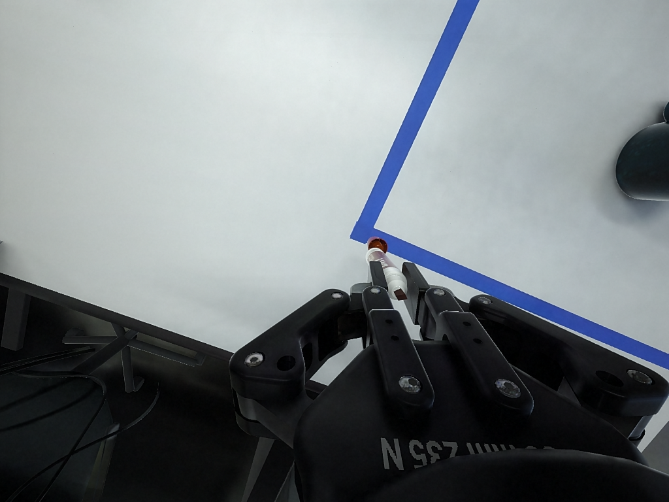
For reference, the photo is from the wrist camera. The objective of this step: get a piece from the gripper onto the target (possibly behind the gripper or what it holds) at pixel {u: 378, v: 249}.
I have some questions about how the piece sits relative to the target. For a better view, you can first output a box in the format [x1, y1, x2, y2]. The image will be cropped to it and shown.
[310, 210, 410, 310]
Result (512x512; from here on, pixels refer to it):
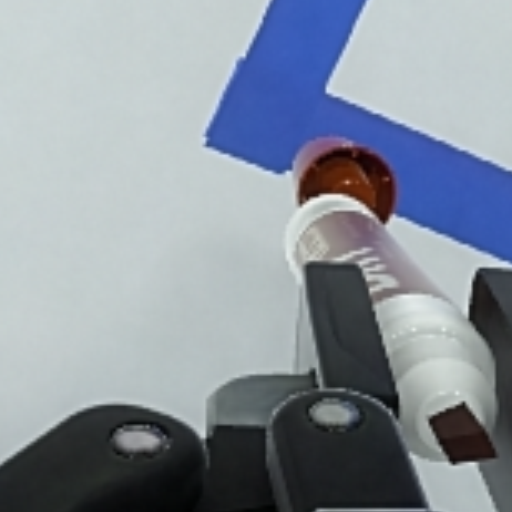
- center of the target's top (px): (352, 201)
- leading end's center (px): (332, 241)
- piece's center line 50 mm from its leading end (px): (373, 304)
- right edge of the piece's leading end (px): (380, 242)
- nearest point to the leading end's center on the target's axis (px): (355, 204)
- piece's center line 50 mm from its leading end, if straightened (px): (388, 328)
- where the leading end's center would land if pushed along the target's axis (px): (329, 237)
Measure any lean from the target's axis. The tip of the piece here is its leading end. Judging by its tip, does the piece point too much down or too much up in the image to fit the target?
down
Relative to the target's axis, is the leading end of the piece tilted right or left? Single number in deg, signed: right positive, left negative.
3
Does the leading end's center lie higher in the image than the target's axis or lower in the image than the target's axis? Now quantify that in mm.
lower, 6.9 mm
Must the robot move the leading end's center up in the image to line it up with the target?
yes
